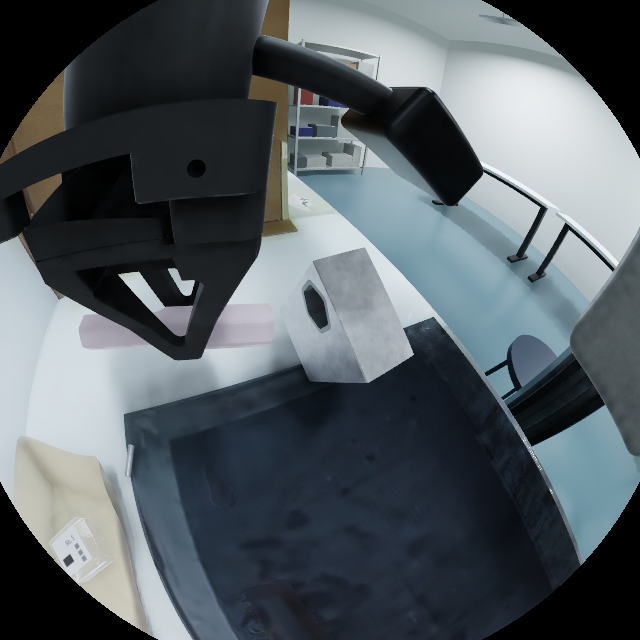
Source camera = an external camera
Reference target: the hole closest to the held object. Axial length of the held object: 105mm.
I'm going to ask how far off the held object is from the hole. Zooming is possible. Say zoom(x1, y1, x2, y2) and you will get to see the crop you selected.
zoom(150, 260, 380, 490)
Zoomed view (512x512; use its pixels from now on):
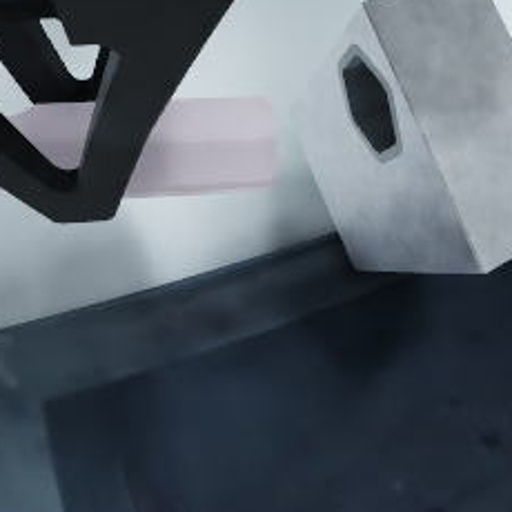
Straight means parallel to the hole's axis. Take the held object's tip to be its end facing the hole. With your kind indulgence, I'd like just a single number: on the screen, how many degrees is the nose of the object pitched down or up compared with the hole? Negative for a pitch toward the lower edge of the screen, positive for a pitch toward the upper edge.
-18.2°
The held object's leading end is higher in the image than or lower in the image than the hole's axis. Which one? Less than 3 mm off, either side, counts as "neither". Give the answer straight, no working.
neither
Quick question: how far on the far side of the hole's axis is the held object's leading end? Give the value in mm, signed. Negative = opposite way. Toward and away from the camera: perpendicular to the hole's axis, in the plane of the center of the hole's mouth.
-1
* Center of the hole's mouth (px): (367, 105)
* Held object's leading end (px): (270, 144)
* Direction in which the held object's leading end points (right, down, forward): [0.94, -0.04, 0.35]
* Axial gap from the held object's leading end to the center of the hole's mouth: 26 mm
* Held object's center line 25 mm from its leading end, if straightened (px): (168, 184)
